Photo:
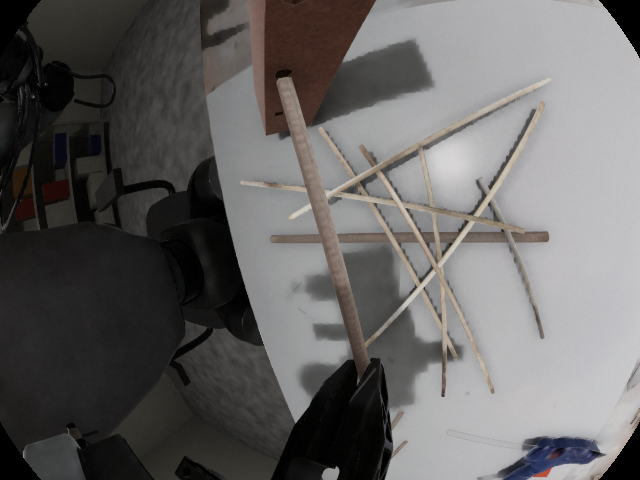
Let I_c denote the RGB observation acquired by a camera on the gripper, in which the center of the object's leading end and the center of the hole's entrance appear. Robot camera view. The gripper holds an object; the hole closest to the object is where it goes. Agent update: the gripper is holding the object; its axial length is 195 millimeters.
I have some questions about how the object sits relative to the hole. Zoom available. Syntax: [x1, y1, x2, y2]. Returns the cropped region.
[240, 30, 350, 140]
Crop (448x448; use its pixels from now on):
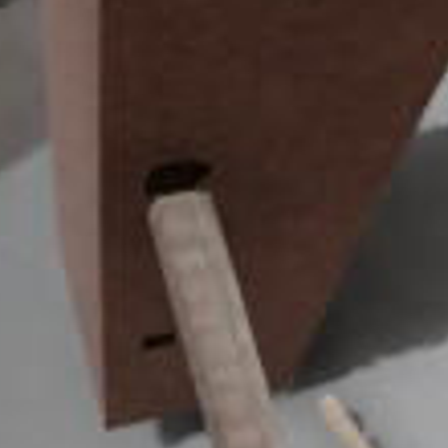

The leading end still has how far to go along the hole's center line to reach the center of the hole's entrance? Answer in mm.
5 mm

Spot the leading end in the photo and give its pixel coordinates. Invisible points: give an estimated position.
[179, 208]

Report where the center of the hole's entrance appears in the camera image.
[177, 179]

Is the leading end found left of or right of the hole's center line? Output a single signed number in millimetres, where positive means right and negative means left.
-1

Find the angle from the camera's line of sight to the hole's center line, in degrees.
60 degrees

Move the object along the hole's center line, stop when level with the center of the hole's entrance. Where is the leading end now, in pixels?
[167, 167]

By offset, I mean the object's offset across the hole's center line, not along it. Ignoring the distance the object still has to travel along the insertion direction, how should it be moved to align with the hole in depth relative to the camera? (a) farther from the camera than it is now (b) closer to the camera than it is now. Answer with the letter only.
a

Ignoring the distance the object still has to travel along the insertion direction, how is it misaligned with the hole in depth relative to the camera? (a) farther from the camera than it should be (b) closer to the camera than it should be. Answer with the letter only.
b

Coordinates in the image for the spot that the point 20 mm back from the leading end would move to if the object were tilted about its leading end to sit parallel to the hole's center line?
[229, 381]

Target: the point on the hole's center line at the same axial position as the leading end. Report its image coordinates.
[188, 219]

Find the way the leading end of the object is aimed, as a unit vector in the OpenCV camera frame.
[-0.27, -0.95, -0.14]
